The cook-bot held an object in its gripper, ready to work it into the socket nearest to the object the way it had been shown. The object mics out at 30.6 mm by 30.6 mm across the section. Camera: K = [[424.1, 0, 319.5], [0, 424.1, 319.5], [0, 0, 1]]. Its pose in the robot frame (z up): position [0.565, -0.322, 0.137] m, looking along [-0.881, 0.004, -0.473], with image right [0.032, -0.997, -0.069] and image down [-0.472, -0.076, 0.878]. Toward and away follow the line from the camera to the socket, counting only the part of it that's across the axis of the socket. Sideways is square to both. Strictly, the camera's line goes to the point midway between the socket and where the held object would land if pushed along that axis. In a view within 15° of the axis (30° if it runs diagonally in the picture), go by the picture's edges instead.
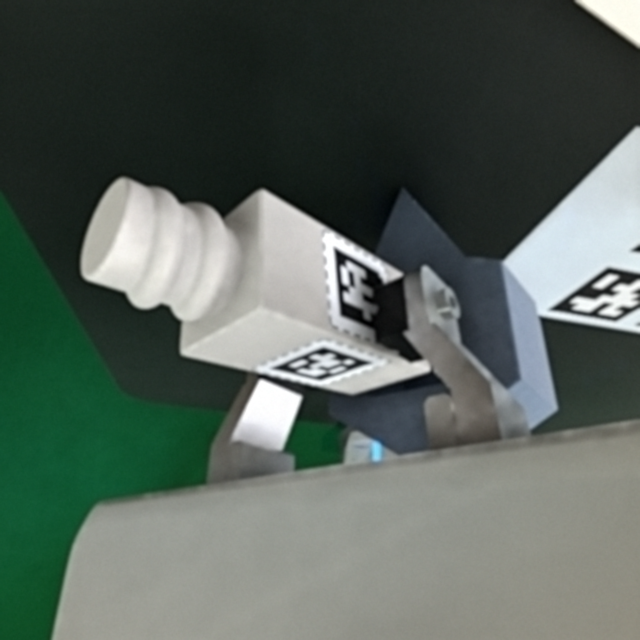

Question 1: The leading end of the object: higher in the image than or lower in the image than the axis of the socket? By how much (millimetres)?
lower, 3.3 mm

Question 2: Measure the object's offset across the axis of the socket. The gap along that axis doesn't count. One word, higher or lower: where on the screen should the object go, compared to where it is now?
higher

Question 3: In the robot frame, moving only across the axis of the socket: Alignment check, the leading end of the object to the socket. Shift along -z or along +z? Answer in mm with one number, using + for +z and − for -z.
-2.8

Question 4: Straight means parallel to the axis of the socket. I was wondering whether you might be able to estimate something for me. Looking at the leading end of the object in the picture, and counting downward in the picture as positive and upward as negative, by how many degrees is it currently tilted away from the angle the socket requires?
-7°

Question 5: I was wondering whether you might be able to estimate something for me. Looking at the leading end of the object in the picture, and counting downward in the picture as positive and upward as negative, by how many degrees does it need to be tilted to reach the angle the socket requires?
+7°

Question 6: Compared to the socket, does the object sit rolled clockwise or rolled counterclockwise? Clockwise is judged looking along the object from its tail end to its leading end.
counterclockwise

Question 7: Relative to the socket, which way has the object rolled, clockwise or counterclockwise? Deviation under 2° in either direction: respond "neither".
counterclockwise

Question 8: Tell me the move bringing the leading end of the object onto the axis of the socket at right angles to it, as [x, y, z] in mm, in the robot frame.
[1.3, -1.3, -2.8]

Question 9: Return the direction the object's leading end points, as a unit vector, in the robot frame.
[-0.70, -0.70, -0.13]

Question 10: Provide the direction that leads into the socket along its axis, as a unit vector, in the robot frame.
[-0.72, -0.69, 0.00]

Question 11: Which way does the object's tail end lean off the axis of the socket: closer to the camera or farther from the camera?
closer

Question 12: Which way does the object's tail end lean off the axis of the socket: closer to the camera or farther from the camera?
closer

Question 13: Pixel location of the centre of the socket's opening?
[407, 342]

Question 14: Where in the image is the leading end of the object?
[383, 338]

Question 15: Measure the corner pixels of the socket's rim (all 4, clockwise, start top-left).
[367, 313], [449, 285], [458, 380], [366, 398]

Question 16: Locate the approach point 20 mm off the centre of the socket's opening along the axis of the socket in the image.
[373, 319]

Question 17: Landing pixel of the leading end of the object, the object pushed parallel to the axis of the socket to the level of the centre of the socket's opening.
[403, 351]

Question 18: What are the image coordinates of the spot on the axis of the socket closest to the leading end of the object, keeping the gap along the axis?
[387, 329]
